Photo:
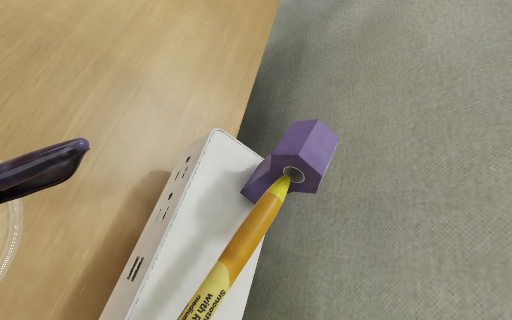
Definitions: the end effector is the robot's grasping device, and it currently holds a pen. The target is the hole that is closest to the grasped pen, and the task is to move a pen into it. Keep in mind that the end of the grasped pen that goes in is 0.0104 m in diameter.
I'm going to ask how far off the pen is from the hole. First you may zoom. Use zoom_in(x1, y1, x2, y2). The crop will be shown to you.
zoom_in(240, 160, 340, 260)
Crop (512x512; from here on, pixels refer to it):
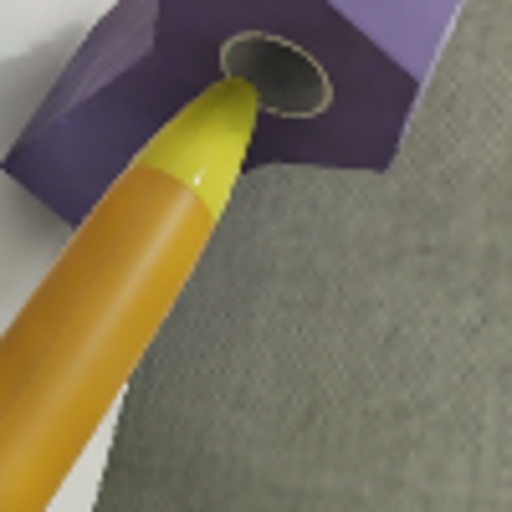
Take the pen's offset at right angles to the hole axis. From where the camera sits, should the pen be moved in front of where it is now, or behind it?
in front
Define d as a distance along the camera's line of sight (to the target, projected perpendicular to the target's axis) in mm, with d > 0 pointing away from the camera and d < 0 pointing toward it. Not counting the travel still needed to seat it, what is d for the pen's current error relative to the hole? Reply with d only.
3.6
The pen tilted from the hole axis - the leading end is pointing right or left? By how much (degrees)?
3° right
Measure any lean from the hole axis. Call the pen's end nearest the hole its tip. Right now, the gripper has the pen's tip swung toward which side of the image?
Right
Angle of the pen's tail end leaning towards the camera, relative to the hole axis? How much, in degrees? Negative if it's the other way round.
-4
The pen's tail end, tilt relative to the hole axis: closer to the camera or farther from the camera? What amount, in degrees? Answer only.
4° farther
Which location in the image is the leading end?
(241, 88)
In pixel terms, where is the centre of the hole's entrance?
(274, 76)
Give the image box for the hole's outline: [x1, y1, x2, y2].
[225, 37, 325, 113]
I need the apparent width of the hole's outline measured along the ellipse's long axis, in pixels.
108
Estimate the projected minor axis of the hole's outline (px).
64
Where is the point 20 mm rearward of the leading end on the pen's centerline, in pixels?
(148, 231)
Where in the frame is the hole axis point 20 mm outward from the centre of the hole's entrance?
(196, 220)
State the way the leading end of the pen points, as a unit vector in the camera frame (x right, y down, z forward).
[0.53, -0.68, 0.51]
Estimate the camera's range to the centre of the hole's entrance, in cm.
14.3 cm
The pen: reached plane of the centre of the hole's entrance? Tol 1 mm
Yes
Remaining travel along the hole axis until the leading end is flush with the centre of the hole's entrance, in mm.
0.9 mm
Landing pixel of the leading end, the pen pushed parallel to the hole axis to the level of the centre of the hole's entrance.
(244, 82)
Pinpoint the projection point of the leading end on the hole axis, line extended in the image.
(271, 81)
